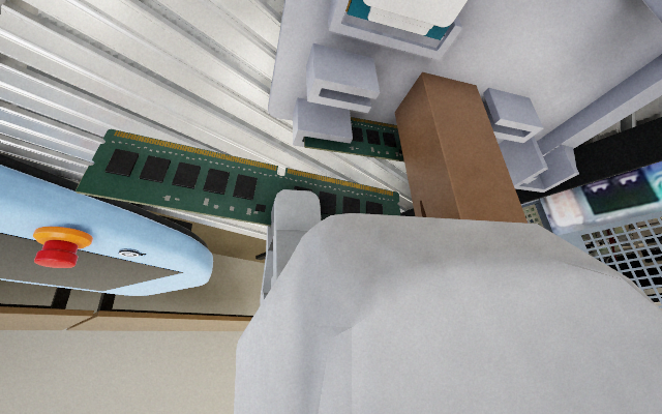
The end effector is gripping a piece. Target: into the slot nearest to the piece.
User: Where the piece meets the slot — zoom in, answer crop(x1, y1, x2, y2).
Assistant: crop(180, 84, 510, 414)
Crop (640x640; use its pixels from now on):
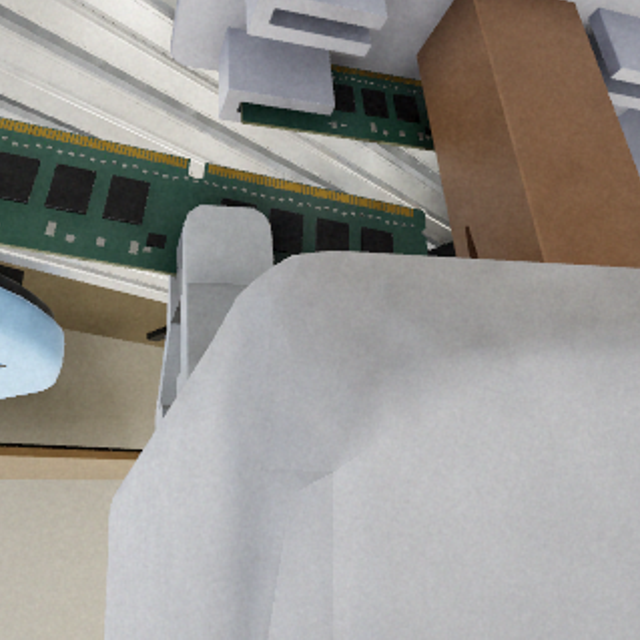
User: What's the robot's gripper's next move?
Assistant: Tilt the piece's rear end 6° toward the bottom of the picture and 3° toward the viewer, pivoting on its leading end. Move the piece 3.2 mm toward the bottom of the picture and 0.8 mm away from the viewer. Then slide it straight in.
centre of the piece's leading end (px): [427, 262]
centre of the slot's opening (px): [478, 278]
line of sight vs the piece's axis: 63°
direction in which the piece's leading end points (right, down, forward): [0.95, 0.19, 0.24]
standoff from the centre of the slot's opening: 15.9 mm
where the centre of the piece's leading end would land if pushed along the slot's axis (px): [480, 267]
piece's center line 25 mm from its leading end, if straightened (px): [336, 255]
